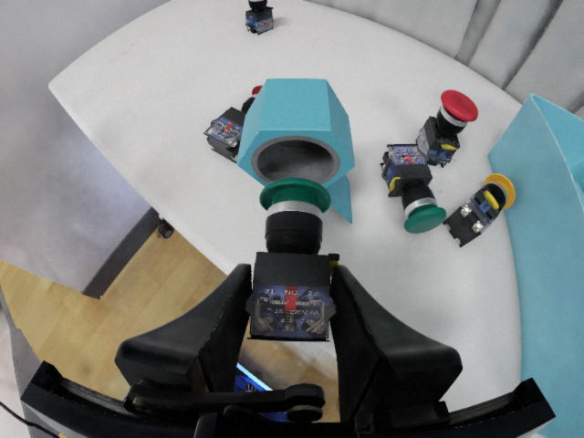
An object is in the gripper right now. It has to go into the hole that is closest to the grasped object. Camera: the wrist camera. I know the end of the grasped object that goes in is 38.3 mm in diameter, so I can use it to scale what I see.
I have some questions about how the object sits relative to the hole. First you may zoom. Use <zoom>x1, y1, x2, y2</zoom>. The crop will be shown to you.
<zoom>130, 80, 480, 430</zoom>
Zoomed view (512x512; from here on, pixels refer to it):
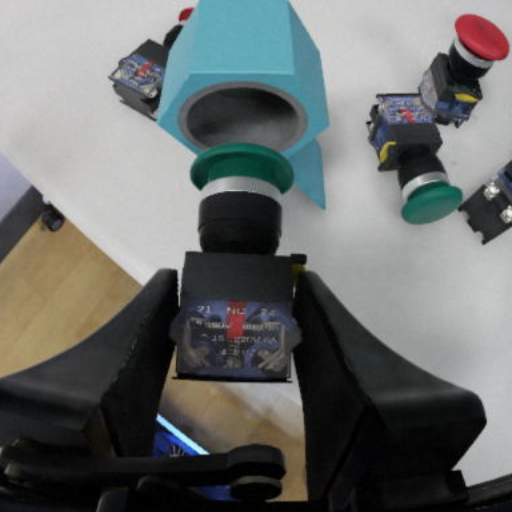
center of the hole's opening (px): (242, 124)
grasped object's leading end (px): (242, 166)
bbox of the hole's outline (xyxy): [186, 87, 299, 154]
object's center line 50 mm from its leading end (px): (235, 301)
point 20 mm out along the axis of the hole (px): (241, 170)
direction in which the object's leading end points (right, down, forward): [0.05, -0.90, 0.43]
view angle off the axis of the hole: 54°

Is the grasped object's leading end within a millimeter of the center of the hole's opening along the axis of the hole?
no
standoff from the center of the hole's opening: 16.3 mm
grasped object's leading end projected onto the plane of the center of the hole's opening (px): (243, 130)

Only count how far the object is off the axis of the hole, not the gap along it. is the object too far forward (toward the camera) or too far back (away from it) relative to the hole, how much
too far back, 3.4 mm

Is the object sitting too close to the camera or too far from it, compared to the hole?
Too far

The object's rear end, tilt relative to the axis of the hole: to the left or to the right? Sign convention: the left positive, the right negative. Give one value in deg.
1
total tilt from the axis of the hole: 2°
